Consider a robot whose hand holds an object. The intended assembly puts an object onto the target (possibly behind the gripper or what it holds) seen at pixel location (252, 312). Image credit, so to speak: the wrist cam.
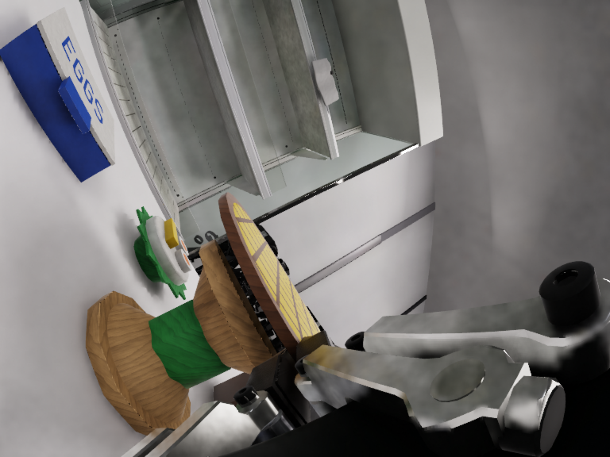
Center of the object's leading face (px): (287, 304)
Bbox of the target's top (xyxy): [214, 239, 292, 384]
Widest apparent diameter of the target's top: 164 px
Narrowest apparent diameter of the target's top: 7 px
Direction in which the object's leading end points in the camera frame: [-0.86, 0.50, -0.07]
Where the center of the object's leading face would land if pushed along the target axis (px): (257, 320)
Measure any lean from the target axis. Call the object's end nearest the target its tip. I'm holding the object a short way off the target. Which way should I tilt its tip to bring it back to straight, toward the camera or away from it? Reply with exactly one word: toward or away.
toward
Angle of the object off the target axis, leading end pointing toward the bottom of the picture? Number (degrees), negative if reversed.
2
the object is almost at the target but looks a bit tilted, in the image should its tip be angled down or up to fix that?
its tip should be angled up.
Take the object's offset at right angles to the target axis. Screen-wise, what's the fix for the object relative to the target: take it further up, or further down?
Take it further up on the screen.
